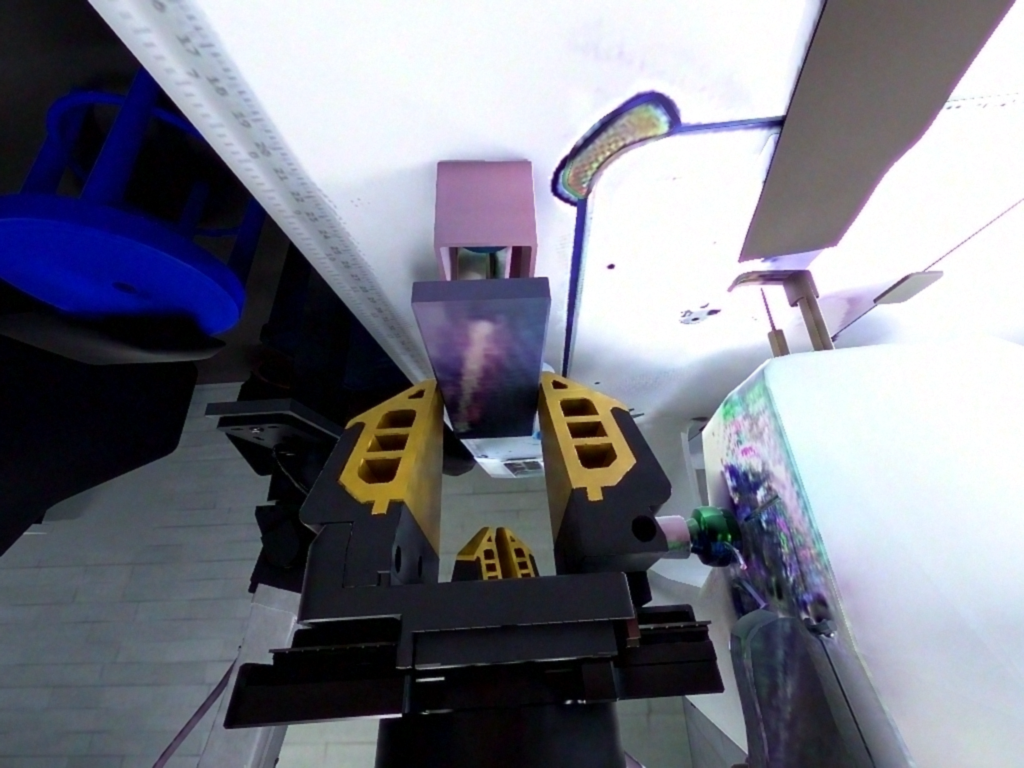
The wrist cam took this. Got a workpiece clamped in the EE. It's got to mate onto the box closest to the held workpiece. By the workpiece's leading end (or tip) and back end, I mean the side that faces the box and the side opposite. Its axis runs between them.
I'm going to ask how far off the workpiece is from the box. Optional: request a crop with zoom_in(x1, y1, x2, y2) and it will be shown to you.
zoom_in(310, 90, 670, 450)
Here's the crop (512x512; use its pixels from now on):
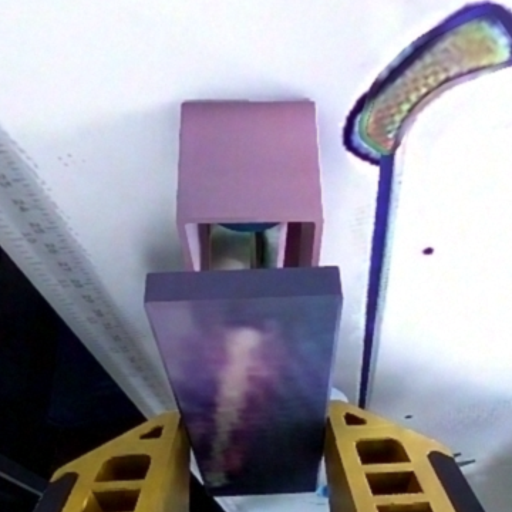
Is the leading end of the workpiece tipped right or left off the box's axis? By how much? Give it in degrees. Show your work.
Leading end at (255,400)
10 mm back along its center line: (256,434)
If it were straight, that would be at (255,436)
The difference has a component of 0.5 px right
At about 3.94 px/mm, that's 0.5 / 3.94 = 0.1 mm
Its back end leans asin(0.1 / 10) = 1° that way, so its leading end points left
=> left, 1 degree
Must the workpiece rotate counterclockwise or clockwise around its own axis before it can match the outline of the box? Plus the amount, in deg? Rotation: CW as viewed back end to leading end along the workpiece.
clockwise, 1 degree
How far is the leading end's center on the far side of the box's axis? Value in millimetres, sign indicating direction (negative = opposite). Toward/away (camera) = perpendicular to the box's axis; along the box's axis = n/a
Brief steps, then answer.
Leading end at (255,400), box at (255,326)
Gap along the axis ≈ 28.3 mm
Pushed straight on, it lands at (253,307)
Its miss has a component of 19.0 px to the near side
Scale that way ≈ 1.85 px/mm
Offset = 19.0 / 1.85 = 10.3 mm
=> -10.3
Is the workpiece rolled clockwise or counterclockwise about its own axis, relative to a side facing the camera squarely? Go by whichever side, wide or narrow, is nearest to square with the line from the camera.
counterclockwise
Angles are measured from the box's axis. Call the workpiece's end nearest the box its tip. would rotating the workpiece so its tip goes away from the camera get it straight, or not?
no
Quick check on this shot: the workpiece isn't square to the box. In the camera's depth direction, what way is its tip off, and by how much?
Away from the camera, 7°
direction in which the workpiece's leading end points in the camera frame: [-0.05, -0.88, 0.48]
